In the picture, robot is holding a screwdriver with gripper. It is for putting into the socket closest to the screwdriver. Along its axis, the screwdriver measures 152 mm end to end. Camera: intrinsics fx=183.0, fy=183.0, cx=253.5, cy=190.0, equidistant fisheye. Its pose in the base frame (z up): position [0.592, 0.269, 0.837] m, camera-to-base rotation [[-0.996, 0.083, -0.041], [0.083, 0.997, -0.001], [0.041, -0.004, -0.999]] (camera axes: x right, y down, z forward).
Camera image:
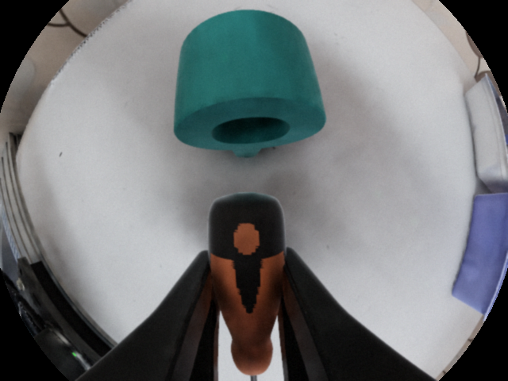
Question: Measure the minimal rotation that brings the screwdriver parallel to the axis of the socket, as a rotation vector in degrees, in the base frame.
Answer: [4, 0, 3]

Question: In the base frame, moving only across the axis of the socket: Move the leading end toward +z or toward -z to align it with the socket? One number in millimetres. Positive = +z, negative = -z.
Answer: -3

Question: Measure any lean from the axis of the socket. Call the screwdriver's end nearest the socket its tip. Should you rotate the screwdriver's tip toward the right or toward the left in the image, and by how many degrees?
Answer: Toward the left, 3°

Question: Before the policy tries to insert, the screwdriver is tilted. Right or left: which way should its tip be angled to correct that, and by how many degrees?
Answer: Left, 3 degrees

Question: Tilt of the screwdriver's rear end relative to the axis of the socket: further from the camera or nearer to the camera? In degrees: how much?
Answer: Further, 4 deg

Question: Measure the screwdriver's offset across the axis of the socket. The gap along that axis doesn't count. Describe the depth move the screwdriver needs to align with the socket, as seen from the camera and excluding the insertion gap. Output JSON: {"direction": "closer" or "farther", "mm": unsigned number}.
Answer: {"direction": "farther", "mm": 3}

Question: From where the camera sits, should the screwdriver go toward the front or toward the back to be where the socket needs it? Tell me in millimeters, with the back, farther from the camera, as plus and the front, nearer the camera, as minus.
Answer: +3 mm

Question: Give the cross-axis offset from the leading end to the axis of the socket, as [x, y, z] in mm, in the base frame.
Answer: [-3.1, 0.0, -2.7]

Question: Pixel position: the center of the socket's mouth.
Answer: (250, 133)

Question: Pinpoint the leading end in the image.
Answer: (245, 192)

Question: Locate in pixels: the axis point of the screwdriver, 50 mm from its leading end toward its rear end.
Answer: (250, 324)

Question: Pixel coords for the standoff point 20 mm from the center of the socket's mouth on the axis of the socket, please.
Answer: (256, 196)

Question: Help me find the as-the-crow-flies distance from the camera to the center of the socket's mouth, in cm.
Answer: 5.8 cm

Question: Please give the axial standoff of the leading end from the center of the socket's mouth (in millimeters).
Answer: 19 mm

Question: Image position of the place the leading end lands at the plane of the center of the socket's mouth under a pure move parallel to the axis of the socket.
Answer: (240, 131)
